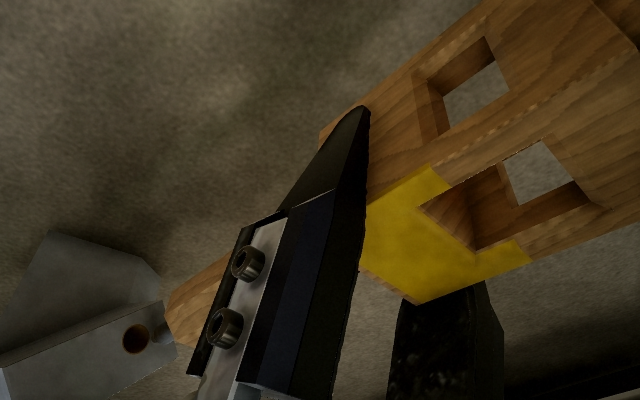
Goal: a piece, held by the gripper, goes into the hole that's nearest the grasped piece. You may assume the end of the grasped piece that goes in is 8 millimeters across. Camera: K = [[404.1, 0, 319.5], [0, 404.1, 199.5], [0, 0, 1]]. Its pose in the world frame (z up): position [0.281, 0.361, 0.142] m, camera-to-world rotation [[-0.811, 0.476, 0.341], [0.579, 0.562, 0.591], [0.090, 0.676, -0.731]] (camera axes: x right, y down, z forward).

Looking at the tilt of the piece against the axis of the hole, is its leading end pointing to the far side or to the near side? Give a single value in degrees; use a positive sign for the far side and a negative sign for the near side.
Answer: +7

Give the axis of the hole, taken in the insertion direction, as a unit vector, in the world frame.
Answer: [0.94, 0.00, -0.35]

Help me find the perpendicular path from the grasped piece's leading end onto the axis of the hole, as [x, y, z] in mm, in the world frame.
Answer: [0.9, -6.5, 2.5]

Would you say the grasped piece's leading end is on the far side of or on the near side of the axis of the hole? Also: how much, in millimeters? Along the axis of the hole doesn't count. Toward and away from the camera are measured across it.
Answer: 7.0 mm to the far side

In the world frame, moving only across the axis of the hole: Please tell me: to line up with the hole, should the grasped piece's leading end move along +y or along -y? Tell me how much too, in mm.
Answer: 6.5 mm -y

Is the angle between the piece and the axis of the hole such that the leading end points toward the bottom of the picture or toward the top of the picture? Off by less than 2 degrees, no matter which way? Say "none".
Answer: Down

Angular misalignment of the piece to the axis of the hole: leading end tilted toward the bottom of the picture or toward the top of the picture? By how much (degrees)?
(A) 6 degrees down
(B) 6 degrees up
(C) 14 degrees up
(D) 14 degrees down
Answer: D
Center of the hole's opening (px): (136, 339)
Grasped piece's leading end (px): (156, 338)
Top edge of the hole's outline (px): (137, 325)
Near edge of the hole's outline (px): (123, 339)
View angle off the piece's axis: 28 degrees
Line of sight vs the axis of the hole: 29 degrees
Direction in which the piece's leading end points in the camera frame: [-0.69, 0.46, 0.56]
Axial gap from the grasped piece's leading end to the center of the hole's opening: 2.4 mm
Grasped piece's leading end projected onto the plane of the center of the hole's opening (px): (152, 338)
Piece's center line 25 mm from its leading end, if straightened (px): (195, 337)
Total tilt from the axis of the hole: 16 degrees
